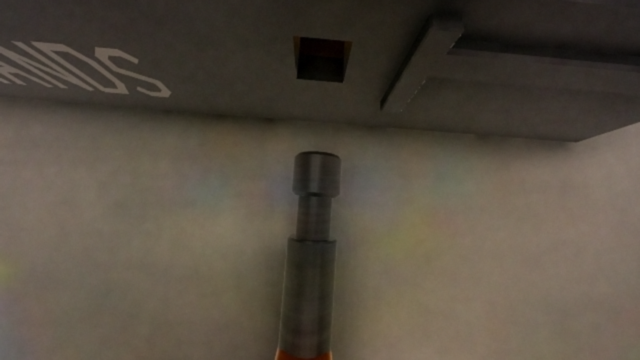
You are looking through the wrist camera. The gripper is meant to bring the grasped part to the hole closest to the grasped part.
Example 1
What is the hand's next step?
Tilt the grasped part's tail end 7° nearer to the camera, pivoting on its leading end. Shift the grasped part 0.6 mm to the left and 1.5 mm nearer to the camera. Then guide it straight in.
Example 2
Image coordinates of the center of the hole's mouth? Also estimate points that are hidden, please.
(321, 62)
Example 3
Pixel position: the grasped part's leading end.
(318, 156)
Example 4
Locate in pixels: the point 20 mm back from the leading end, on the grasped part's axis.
(309, 280)
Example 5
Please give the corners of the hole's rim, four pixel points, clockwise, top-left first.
(292, 35), (352, 41), (343, 82), (296, 78)
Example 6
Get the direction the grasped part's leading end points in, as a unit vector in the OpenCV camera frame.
[0.07, -0.99, 0.10]
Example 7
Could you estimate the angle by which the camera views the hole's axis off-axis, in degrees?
47
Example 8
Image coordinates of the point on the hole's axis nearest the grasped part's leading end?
(315, 152)
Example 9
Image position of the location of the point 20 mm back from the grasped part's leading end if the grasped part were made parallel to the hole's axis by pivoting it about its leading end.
(310, 286)
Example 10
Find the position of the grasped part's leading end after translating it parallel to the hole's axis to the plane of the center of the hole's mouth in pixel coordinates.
(324, 68)
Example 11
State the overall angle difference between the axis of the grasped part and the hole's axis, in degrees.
7
